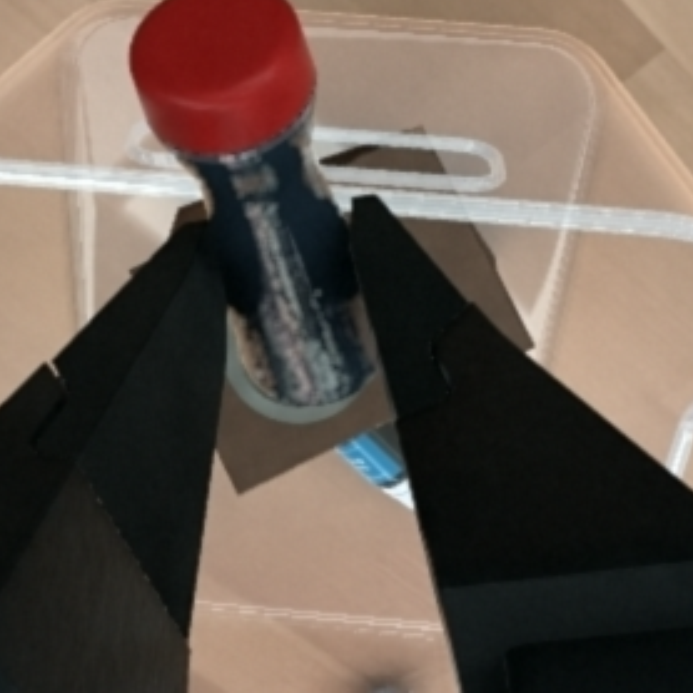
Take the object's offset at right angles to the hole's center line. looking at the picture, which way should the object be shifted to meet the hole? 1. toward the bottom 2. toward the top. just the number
1
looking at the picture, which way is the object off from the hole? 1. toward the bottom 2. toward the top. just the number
2
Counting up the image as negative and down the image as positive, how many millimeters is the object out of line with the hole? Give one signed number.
-2.4 mm
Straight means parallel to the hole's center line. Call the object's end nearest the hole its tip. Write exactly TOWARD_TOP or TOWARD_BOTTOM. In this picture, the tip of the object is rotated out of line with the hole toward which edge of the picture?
TOWARD_BOTTOM
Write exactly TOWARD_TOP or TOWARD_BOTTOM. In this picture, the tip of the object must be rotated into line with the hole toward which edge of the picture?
TOWARD_TOP
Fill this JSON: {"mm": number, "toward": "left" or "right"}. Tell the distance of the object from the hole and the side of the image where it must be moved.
{"mm": 4.6, "toward": "left"}
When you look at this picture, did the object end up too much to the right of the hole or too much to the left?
right
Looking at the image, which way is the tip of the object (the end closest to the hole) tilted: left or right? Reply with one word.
right
